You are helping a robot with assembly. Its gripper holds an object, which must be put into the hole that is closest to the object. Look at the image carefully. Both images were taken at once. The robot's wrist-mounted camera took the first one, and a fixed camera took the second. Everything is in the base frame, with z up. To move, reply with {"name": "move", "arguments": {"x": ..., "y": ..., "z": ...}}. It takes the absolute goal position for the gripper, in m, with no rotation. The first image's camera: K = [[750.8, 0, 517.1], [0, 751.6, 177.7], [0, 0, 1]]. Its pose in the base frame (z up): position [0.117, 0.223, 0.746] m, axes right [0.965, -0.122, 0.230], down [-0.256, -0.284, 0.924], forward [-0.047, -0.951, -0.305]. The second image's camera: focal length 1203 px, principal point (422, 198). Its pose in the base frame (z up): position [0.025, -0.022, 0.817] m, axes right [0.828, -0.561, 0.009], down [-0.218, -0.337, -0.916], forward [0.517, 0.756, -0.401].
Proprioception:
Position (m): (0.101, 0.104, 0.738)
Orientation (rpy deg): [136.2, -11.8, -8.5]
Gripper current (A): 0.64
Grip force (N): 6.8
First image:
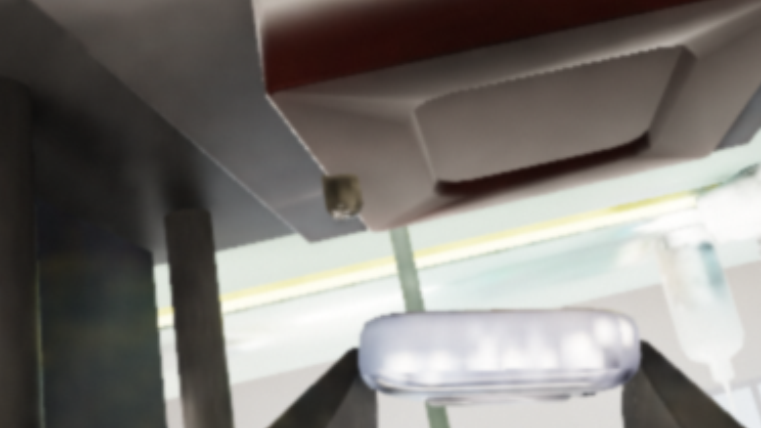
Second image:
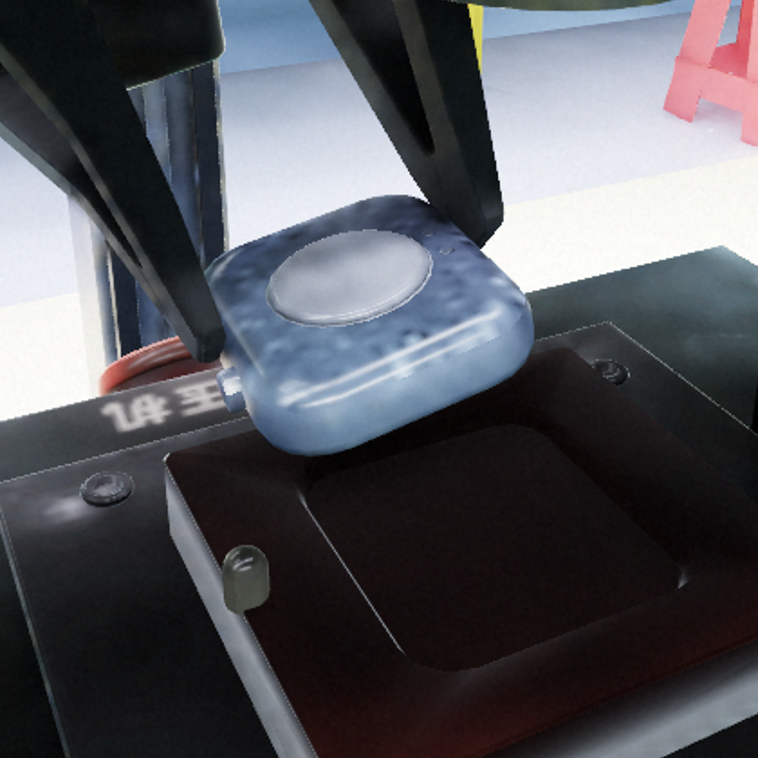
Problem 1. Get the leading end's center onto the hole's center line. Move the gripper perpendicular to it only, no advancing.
{"name": "move", "arguments": {"x": 0.117, "y": 0.095, "z": 0.738}}
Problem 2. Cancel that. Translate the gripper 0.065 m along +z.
{"name": "move", "arguments": {"x": 0.101, "y": 0.104, "z": 0.803}}
